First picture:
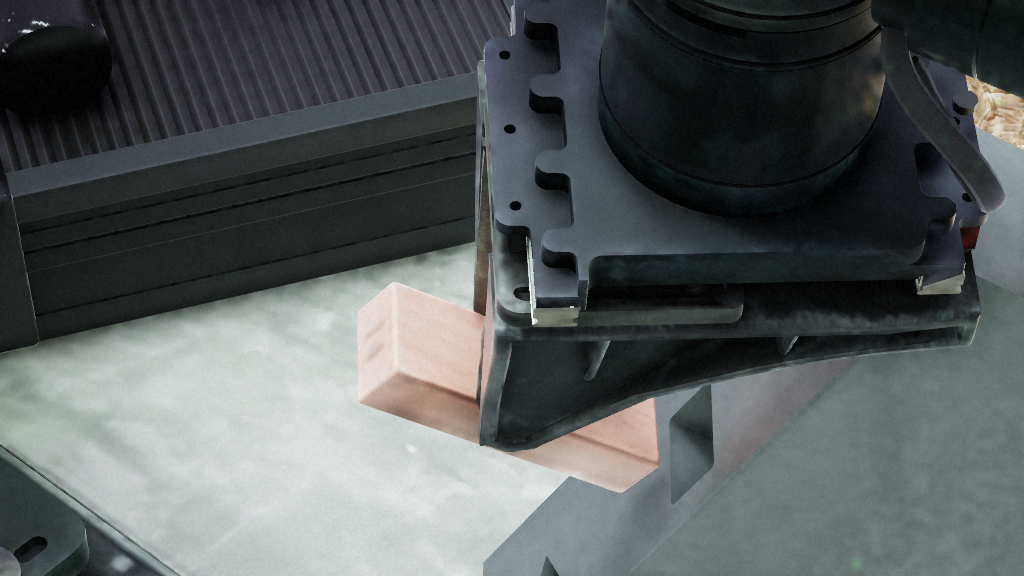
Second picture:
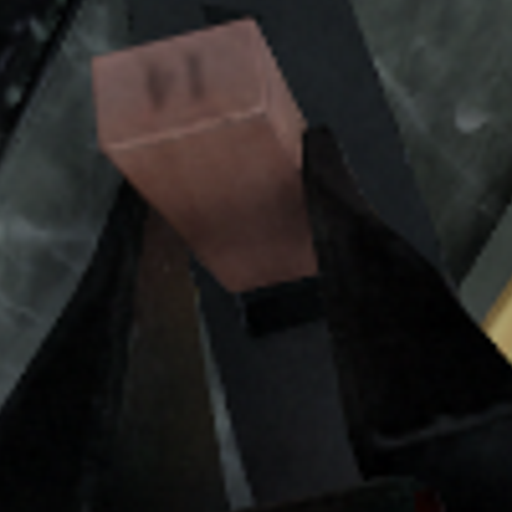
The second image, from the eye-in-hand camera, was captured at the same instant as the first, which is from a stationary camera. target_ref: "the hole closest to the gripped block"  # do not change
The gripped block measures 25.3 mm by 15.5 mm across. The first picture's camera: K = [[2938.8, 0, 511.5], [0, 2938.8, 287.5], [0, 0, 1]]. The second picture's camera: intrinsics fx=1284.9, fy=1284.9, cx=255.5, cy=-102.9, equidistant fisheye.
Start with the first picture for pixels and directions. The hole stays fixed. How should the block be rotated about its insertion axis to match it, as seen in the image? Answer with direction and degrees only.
counterclockwise 6.0 degrees
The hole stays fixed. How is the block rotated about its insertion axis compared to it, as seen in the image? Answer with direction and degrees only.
clockwise 6.0 degrees
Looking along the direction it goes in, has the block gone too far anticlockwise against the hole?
No
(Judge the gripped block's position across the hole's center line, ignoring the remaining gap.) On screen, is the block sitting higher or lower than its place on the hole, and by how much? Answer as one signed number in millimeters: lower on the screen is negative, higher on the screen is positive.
-4 mm
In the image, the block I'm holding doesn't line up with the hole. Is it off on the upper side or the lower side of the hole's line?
lower
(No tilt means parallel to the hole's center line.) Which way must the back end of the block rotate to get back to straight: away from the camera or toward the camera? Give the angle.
Away from the camera, 8.3°
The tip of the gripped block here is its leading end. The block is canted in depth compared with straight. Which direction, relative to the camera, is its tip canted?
Away from the camera
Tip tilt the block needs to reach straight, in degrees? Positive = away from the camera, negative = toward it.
-8.3°
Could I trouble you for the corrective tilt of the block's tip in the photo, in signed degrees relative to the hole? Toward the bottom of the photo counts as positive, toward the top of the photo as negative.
+3.0°
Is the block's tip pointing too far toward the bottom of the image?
No
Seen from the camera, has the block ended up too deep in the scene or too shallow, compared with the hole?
Too deep
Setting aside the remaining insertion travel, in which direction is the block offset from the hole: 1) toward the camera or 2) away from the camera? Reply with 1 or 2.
2
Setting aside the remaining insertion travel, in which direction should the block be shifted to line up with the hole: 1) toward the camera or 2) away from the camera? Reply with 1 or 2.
1
